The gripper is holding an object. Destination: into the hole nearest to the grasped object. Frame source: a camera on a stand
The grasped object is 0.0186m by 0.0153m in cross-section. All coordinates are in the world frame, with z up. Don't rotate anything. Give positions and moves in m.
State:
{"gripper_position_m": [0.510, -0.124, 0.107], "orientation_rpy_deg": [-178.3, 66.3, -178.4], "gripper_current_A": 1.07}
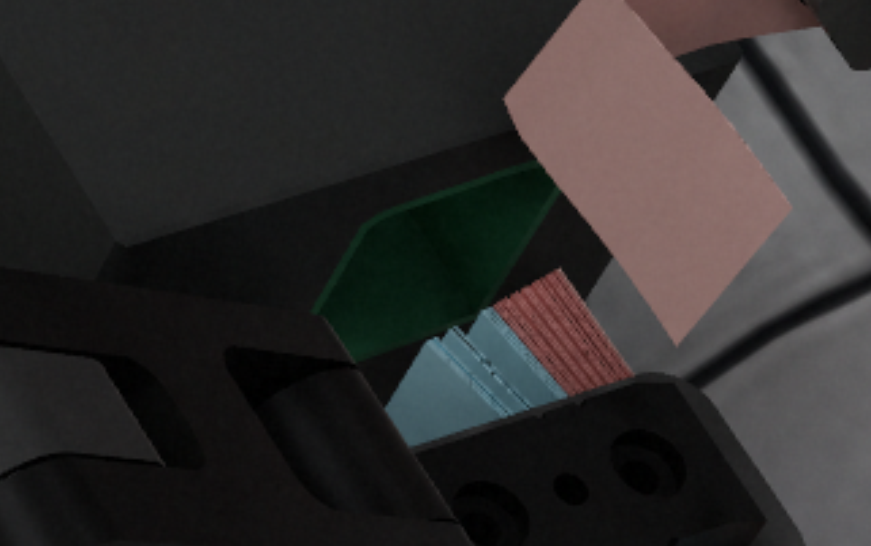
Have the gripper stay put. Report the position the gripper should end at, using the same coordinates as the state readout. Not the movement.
[0.510, -0.124, 0.107]
